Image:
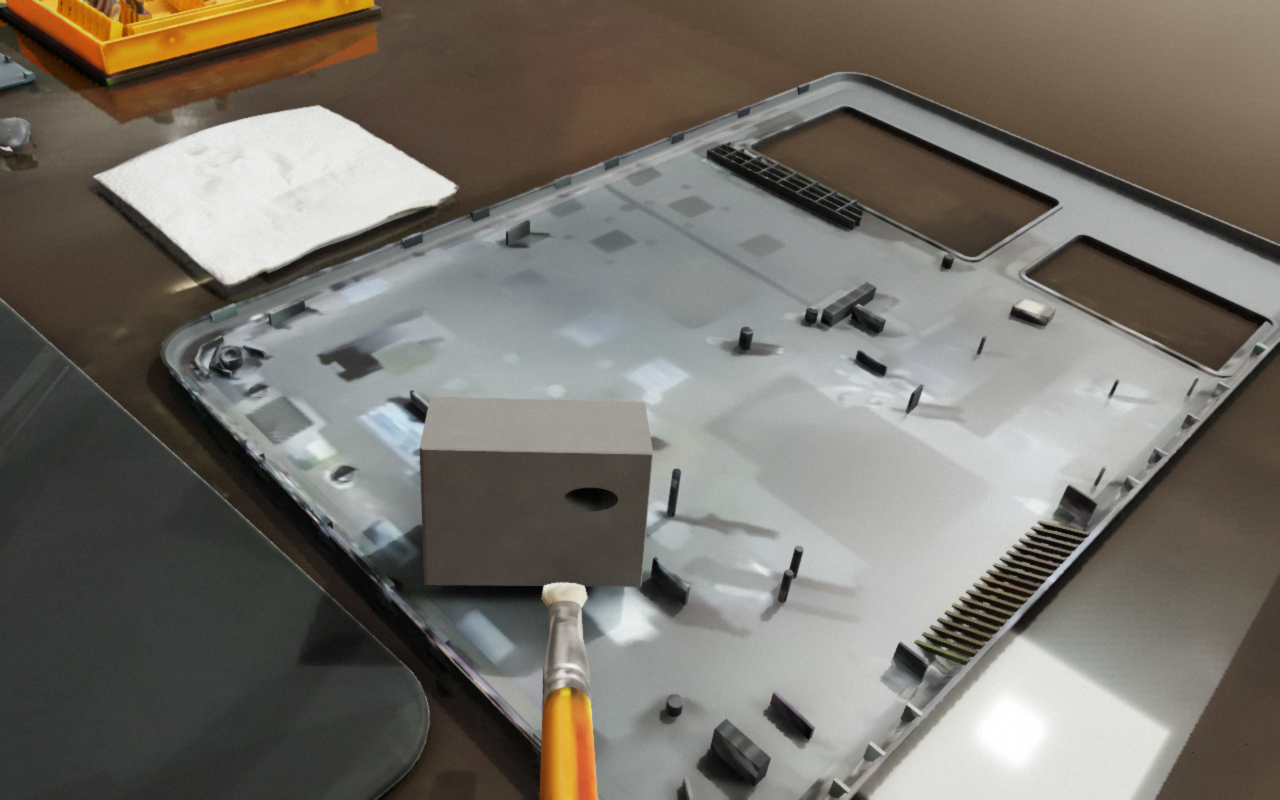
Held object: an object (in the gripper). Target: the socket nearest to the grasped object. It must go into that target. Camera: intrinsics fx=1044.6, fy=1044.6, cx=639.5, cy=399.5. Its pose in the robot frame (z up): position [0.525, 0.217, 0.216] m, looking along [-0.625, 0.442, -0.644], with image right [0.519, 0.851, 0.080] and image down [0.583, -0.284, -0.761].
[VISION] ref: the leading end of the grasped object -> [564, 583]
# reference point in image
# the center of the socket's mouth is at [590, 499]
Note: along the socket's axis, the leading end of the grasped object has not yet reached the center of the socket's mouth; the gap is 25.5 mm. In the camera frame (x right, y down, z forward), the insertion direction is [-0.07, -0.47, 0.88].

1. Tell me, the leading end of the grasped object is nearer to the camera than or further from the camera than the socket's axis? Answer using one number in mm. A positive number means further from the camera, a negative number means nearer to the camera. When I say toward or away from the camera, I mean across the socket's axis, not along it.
4.8
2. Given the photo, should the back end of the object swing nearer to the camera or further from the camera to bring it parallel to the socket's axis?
further
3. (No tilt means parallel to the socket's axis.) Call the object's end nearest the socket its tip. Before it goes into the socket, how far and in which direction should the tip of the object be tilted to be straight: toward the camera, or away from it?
8° toward the camera
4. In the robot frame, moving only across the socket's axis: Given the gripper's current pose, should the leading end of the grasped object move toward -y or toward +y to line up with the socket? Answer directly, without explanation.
+y
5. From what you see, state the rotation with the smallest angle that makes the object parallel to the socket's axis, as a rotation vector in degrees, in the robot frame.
[4, 8, 0]
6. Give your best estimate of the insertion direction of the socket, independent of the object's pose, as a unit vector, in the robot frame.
[-0.86, 0.46, -0.21]
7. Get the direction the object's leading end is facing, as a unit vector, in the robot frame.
[-0.82, 0.44, -0.35]
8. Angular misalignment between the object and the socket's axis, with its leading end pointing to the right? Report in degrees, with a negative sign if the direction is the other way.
0
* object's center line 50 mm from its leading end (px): [567, 727]
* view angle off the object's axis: 30°
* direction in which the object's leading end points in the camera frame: [-0.08, -0.34, 0.94]
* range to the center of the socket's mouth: 25.1 cm
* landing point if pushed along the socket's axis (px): [563, 517]
